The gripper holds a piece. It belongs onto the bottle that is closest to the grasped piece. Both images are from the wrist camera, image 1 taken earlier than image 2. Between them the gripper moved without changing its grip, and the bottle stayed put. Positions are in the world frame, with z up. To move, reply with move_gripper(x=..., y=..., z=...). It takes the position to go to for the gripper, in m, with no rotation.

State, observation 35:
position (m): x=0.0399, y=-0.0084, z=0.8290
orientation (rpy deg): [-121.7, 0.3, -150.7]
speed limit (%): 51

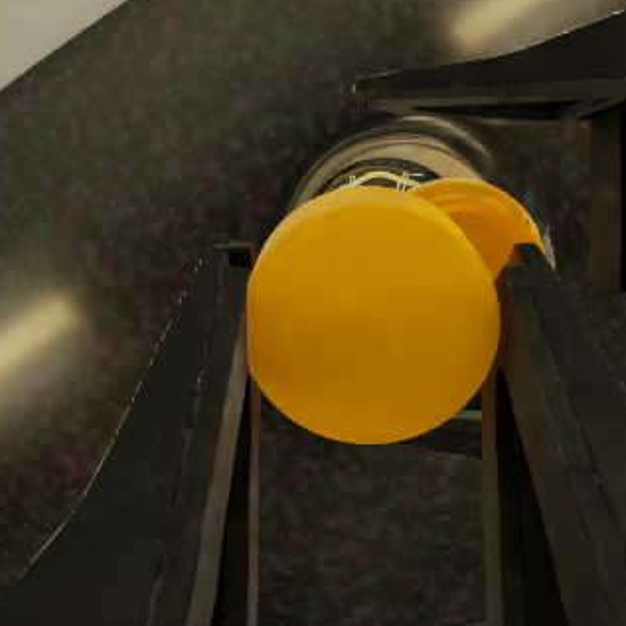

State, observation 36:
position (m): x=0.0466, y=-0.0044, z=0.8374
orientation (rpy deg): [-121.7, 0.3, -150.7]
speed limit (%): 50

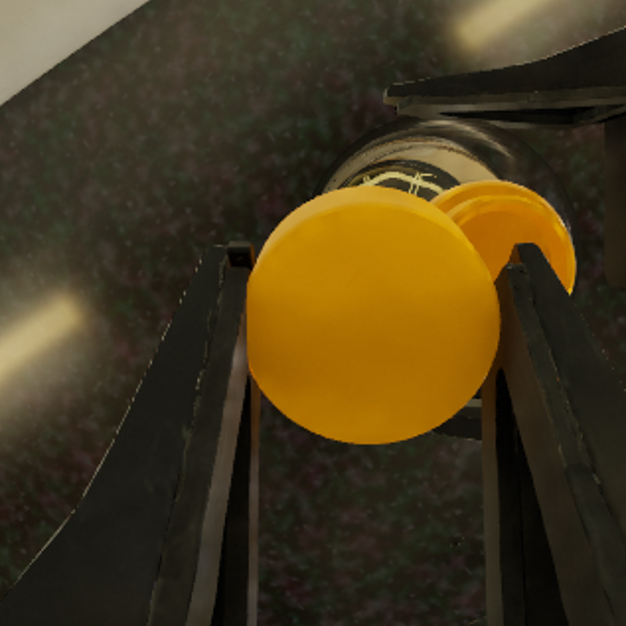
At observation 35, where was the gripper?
x=0.0399, y=-0.0084, z=0.8290
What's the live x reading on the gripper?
0.0466 m
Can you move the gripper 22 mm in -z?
move_gripper(x=0.0466, y=-0.0044, z=0.8154)
